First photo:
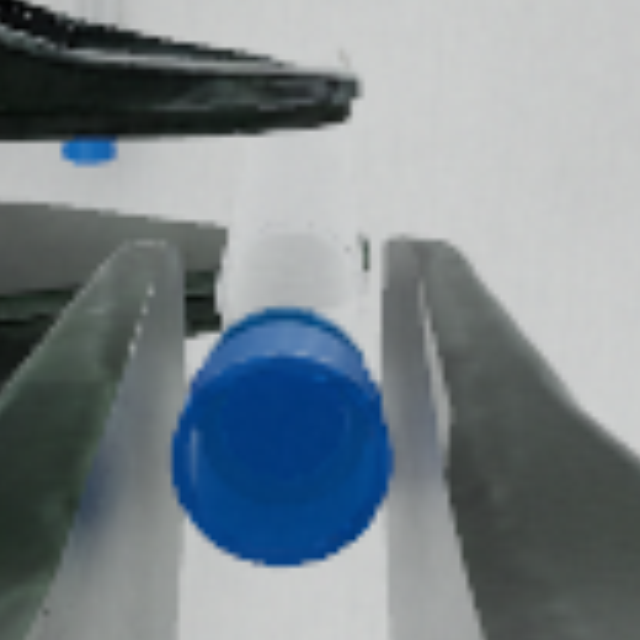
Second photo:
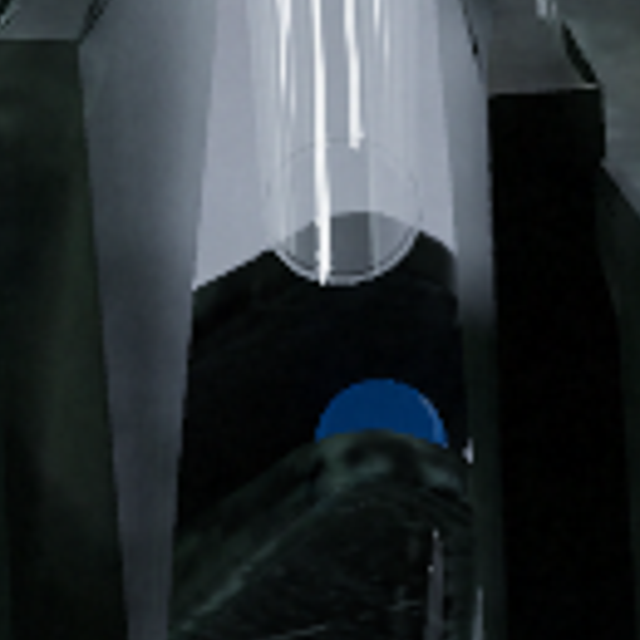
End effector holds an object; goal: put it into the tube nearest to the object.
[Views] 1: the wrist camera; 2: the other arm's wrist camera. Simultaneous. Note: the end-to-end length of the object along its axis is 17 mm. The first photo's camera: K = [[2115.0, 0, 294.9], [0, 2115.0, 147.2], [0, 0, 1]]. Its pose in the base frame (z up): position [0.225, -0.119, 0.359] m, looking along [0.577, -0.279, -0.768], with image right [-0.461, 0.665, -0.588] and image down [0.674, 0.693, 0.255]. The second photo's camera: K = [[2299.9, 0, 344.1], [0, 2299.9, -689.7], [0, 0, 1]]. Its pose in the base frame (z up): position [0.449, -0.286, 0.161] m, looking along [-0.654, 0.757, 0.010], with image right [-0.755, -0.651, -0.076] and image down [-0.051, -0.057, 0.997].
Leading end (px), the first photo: [285, 381]
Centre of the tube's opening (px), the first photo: [291, 295]
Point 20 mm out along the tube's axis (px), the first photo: [287, 362]
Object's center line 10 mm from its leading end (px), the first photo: [283, 427]
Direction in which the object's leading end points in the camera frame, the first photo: [0.01, -0.17, 0.98]
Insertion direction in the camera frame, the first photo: [0.01, -0.17, 0.98]
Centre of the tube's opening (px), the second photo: [341, 209]
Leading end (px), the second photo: [380, 433]
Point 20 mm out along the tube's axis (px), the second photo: [347, 351]
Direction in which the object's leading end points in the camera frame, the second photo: [-0.02, -0.81, -0.59]
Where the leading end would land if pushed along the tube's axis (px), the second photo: [373, 206]
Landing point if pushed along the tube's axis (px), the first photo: [292, 266]
